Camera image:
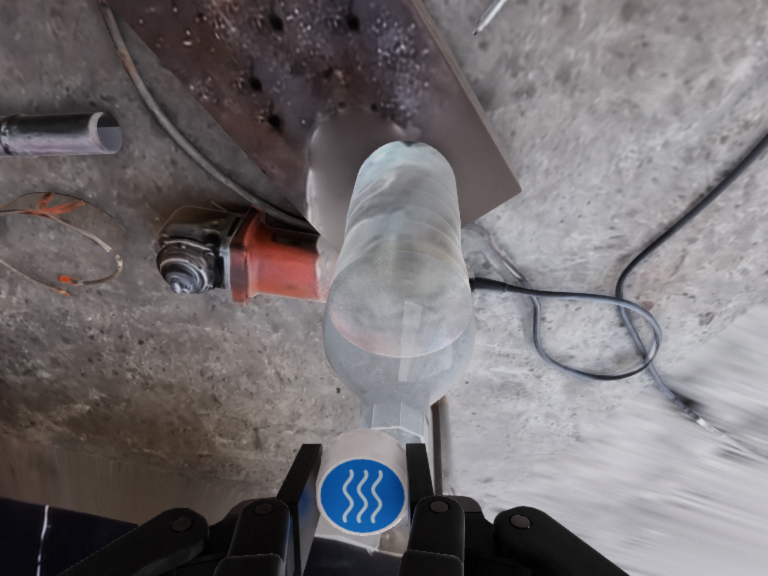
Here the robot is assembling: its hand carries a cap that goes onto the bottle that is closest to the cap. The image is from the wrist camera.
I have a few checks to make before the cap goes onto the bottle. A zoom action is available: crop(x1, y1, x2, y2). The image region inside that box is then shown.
crop(250, 380, 440, 570)
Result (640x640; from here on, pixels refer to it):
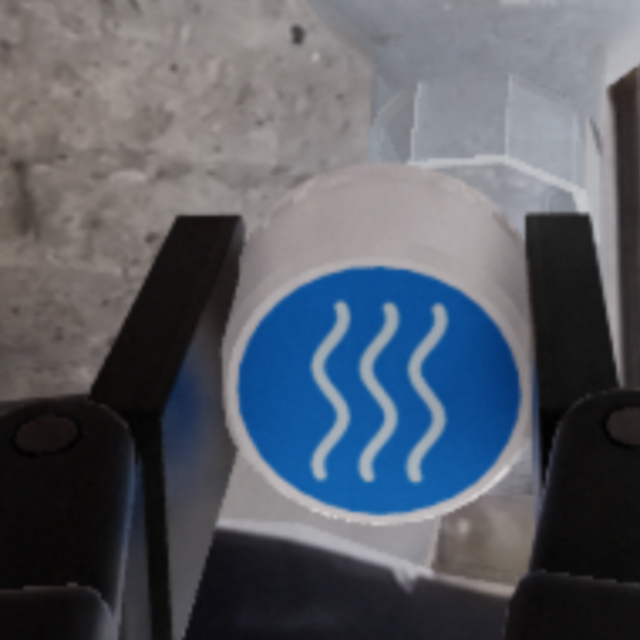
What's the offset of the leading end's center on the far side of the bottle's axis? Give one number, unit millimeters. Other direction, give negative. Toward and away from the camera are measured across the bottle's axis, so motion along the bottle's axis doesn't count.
-0.3
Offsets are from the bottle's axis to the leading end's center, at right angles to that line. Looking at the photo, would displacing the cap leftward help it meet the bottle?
No
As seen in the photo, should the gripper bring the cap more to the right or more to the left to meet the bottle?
It should bring it more to the right.
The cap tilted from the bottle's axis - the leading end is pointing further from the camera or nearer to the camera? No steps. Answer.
further
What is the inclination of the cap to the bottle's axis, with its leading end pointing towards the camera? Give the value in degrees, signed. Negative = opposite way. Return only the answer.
-27
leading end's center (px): (386, 302)
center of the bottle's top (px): (481, 223)
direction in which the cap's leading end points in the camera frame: [0.02, -0.21, 0.98]
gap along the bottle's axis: 10.1 mm
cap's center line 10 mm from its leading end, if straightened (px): (376, 399)
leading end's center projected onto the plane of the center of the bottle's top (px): (396, 213)
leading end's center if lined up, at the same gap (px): (476, 312)
